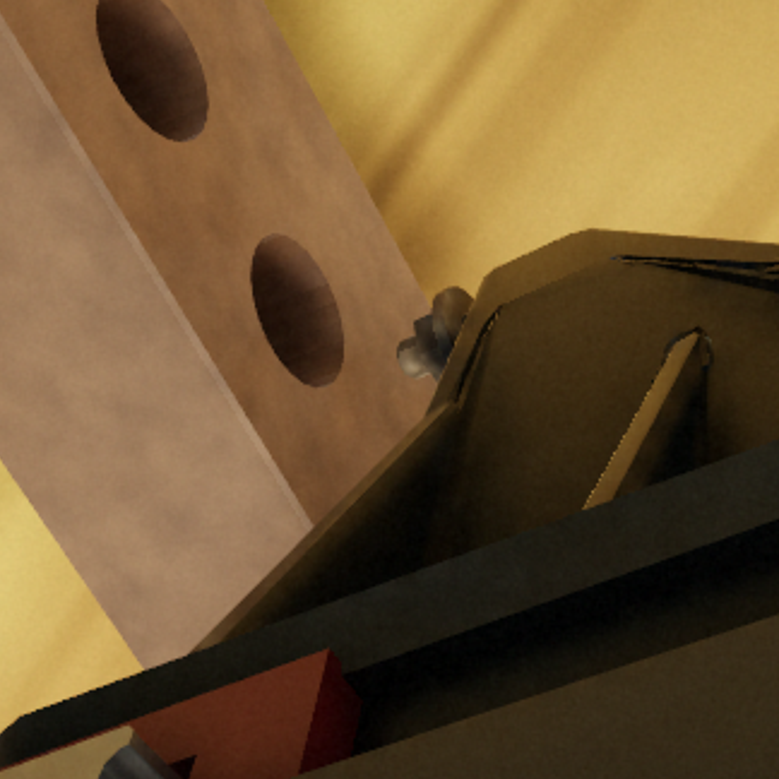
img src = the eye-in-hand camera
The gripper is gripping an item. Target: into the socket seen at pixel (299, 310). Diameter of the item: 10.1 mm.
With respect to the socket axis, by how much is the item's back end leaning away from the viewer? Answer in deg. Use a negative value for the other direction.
-1
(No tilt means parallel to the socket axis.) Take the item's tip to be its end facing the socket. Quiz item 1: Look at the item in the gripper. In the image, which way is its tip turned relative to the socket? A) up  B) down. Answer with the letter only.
B
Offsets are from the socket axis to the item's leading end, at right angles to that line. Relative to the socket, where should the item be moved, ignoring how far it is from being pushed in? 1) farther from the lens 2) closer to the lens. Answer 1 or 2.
2
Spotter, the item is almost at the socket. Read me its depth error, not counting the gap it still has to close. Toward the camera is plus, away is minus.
-6.0 mm
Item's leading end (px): [405, 361]
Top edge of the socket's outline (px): [271, 233]
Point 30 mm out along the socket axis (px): [573, 207]
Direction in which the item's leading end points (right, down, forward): [-0.86, 0.36, 0.36]
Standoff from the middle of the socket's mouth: 6.1 mm
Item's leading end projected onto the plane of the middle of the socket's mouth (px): [354, 379]
